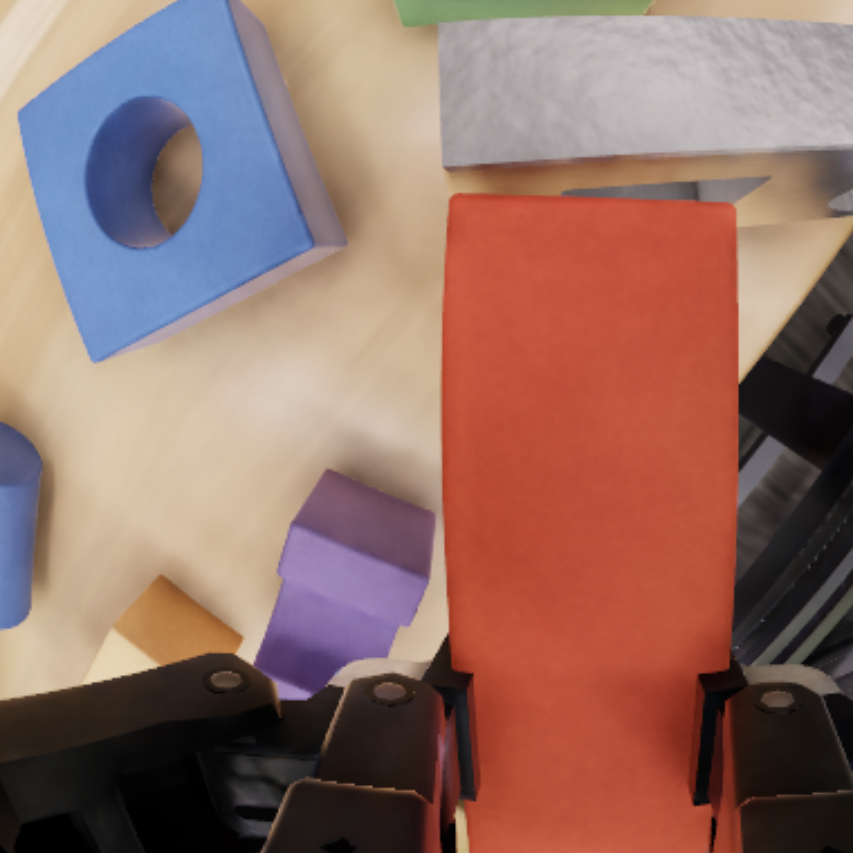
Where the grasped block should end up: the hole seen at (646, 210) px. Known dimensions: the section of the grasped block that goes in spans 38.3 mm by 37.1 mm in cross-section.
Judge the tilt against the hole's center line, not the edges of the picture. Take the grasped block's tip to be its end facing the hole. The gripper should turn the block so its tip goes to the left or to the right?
So the tip goes to the left.
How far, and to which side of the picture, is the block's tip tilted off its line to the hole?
8.2° to the right
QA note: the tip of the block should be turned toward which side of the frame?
Left
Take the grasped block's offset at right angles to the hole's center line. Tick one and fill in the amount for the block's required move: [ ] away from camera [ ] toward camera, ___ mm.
Away from camera, 26 mm
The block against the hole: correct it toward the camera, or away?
away
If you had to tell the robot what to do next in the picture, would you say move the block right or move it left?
I'd say move it right.
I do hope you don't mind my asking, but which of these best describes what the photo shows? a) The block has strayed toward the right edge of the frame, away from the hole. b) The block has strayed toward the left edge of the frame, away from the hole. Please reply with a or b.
b
